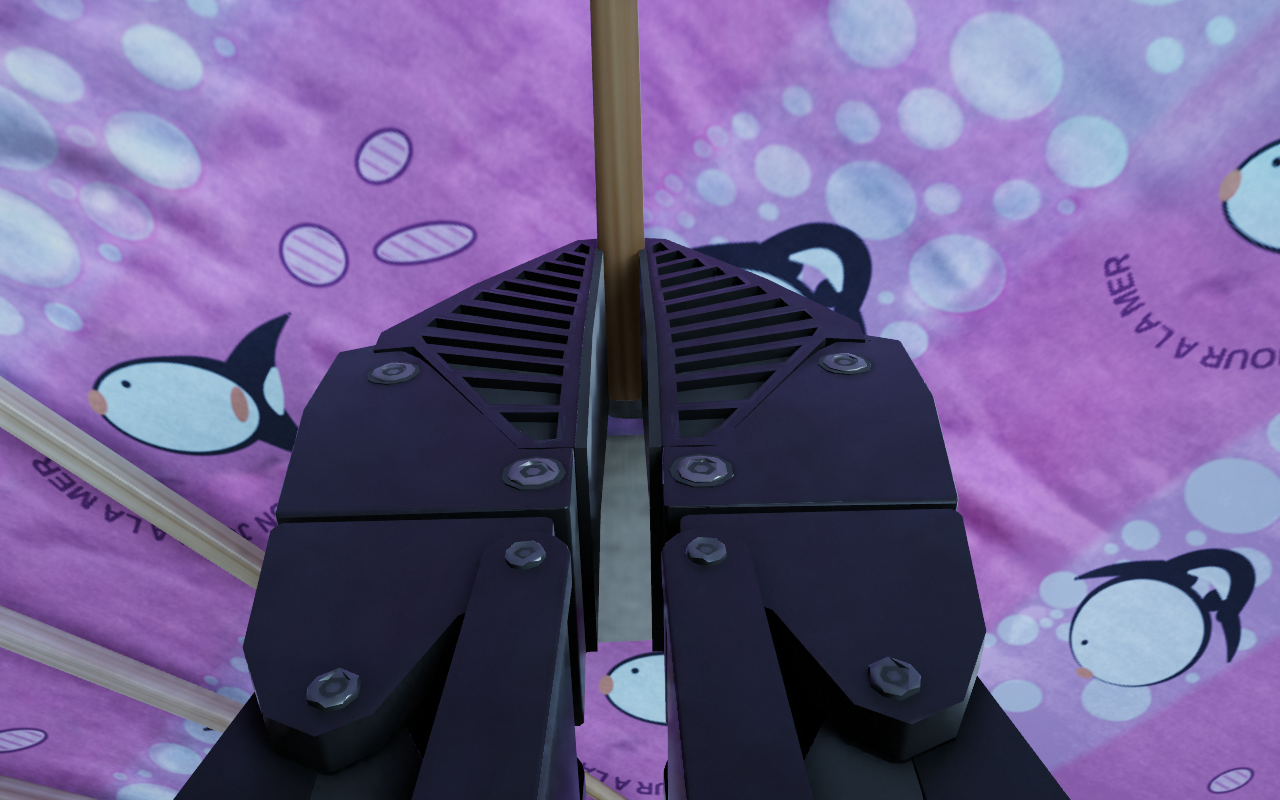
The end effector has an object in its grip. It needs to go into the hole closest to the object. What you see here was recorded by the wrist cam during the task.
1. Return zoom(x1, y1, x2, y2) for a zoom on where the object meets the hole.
zoom(490, 250, 720, 480)
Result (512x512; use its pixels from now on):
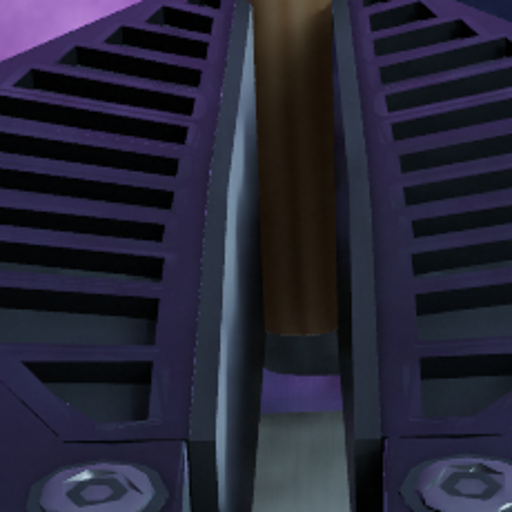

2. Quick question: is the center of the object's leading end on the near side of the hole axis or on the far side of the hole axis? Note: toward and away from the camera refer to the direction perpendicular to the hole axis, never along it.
near side

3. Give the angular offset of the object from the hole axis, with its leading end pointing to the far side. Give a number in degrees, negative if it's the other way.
-1
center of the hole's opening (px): (324, 350)
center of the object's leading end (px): (301, 327)
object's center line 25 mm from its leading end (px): (292, 4)
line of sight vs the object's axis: 64°
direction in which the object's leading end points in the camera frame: [0.02, 0.90, 0.44]
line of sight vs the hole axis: 62°
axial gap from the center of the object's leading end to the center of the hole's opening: 3.0 mm
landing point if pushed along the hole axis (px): (302, 362)
